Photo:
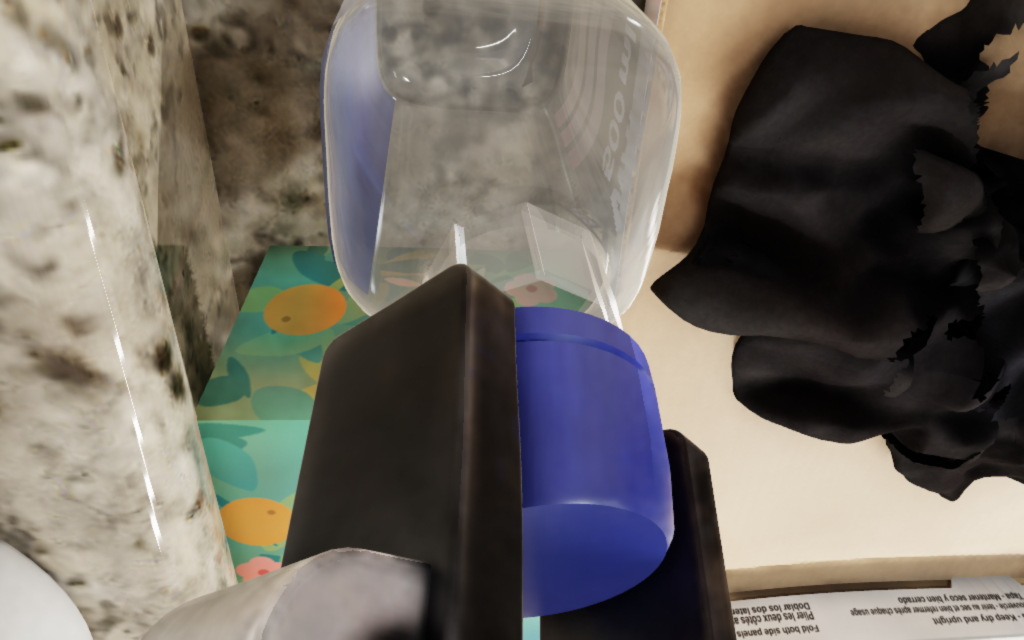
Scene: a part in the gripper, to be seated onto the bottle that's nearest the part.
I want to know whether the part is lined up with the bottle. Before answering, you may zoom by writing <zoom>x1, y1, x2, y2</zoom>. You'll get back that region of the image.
<zoom>160, 100, 700, 640</zoom>
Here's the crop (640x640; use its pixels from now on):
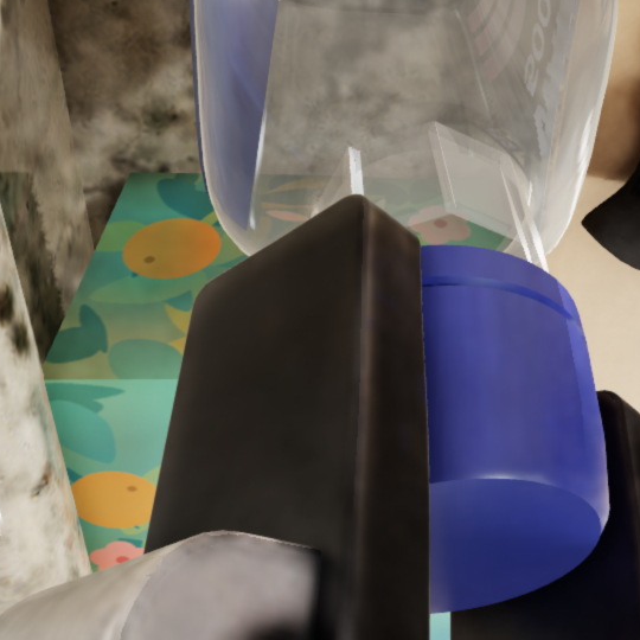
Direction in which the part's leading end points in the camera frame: [-0.12, -0.73, 0.68]
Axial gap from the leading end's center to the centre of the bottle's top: 5.3 mm
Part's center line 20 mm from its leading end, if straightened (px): (445, 511)
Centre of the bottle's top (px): (436, 307)
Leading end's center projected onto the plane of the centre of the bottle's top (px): (415, 313)
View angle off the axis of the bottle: 39 degrees
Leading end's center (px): (420, 347)
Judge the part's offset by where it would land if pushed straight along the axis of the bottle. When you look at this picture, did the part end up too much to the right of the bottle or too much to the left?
left
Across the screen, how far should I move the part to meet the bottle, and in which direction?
2.2 mm to the right
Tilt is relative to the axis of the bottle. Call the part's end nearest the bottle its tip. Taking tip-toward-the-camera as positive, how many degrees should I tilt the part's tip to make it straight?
-11 degrees
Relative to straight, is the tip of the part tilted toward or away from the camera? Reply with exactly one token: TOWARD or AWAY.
TOWARD
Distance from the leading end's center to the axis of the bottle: 2.3 mm
